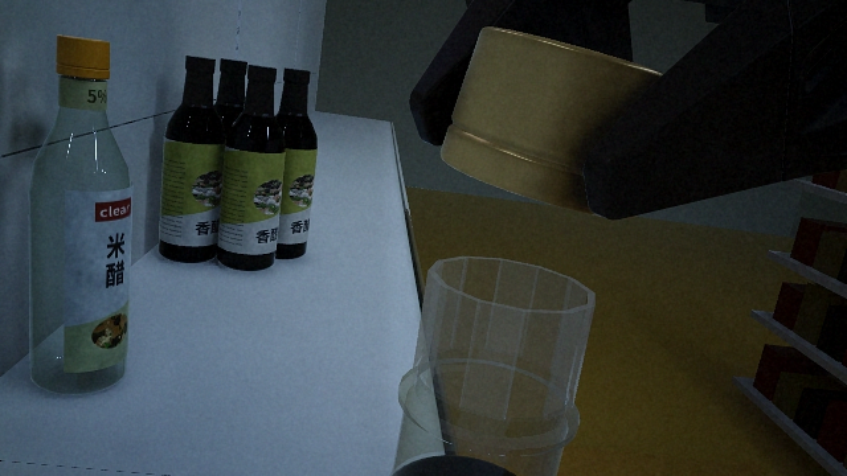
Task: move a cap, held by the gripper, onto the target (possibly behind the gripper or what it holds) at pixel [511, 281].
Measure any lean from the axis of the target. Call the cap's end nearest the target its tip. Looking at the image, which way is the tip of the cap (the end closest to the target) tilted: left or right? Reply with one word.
left

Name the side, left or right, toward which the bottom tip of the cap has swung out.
left

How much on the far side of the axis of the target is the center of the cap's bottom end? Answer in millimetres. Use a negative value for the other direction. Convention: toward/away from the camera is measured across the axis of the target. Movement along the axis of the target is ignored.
-0.9
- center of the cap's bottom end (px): [537, 185]
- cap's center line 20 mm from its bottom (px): [572, 77]
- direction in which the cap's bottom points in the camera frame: [-0.27, 0.93, 0.25]
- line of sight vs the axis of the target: 73 degrees
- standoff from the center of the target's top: 19.3 mm
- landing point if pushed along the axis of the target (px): [518, 284]
